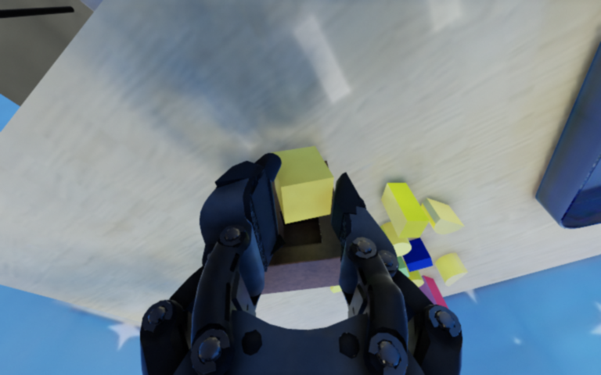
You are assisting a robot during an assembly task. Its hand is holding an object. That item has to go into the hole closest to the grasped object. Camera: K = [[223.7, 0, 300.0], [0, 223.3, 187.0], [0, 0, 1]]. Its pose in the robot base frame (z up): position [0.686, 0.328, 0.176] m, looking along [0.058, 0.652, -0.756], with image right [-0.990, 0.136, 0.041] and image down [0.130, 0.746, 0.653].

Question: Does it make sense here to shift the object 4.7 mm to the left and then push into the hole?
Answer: No. Tilt the object's rear end 7° to the left, pivoting on its leading end. Twist it 12° clockwise, as seen from its rear end. Then make that move, and push it straight in.
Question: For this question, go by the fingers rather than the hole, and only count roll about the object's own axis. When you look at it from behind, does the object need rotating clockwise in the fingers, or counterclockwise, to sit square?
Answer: clockwise
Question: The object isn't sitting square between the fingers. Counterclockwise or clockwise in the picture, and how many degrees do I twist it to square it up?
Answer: Clockwise, 17°
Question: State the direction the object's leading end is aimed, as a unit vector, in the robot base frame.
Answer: [0.12, 0.99, -0.02]
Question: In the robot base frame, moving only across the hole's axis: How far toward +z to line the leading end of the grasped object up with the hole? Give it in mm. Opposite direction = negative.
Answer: 0.2
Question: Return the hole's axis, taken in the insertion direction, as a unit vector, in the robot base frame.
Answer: [0.00, 1.00, 0.00]
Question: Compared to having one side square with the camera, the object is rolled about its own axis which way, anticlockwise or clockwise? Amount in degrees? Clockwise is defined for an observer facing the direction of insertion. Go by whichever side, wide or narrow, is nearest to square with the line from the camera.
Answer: 14° anticlockwise
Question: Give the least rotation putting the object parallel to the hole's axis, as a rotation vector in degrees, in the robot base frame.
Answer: [1, 0, 7]
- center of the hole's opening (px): (299, 225)
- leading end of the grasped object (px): (301, 200)
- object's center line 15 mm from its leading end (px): (300, 182)
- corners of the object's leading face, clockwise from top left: (275, 188), (314, 180), (330, 214), (285, 224)
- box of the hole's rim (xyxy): [278, 206, 322, 248]
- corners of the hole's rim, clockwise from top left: (279, 211), (316, 206), (322, 242), (278, 248)
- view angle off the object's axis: 45°
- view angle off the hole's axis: 40°
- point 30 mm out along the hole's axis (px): (292, 194)
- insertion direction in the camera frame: [0.14, 0.75, 0.65]
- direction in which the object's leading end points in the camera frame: [0.02, 0.74, 0.67]
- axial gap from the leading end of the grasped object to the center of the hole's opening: 24.2 mm
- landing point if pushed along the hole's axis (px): (305, 224)
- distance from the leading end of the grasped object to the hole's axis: 4.7 mm
